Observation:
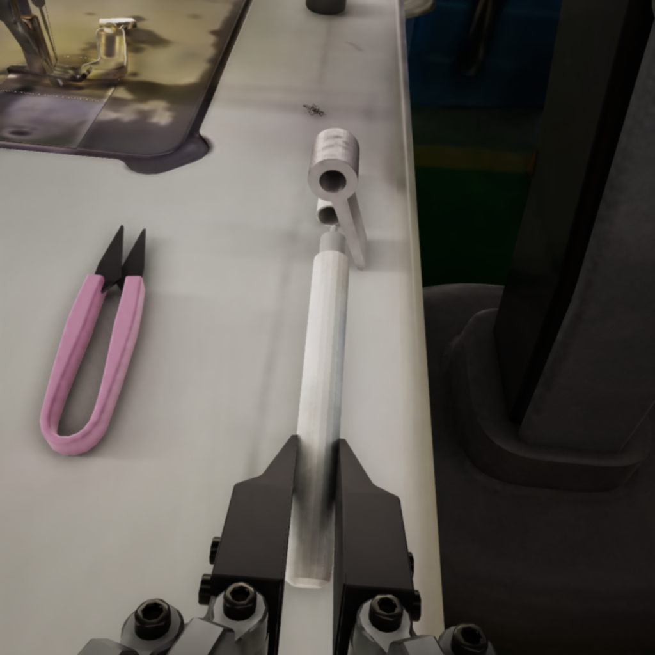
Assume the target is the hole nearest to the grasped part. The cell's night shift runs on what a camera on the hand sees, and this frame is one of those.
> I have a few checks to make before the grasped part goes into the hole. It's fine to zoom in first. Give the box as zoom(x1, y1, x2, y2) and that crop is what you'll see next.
zoom(260, 140, 440, 320)
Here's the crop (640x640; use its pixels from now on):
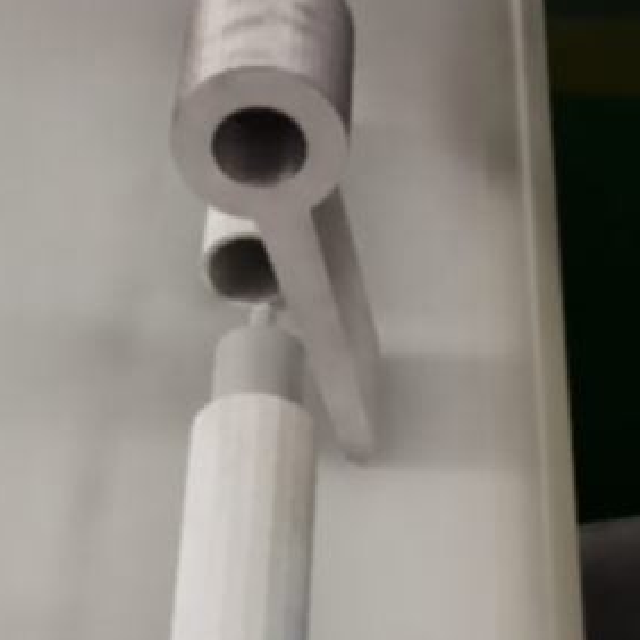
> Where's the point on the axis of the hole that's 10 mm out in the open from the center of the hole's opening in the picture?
(254, 205)
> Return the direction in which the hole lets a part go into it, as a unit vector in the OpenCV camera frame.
[0.06, -0.76, 0.65]
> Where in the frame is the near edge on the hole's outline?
(262, 106)
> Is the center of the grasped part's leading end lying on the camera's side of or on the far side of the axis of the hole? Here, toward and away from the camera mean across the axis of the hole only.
far side
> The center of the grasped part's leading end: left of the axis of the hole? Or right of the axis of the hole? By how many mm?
right, 2.0 mm
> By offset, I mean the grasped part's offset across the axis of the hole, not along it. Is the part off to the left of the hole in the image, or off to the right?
It's off to the right.
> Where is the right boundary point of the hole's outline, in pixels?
(307, 152)
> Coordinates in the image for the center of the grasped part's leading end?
(264, 307)
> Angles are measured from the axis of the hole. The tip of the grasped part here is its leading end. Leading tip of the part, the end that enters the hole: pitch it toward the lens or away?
Away
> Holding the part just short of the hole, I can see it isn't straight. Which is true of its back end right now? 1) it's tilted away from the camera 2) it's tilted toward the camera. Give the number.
1
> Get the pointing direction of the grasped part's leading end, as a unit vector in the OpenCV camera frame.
[0.06, -0.85, 0.52]
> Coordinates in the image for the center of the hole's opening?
(259, 148)
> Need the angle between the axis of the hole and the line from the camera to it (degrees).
35.0°
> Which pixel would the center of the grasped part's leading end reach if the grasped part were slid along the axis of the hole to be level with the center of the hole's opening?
(276, 165)
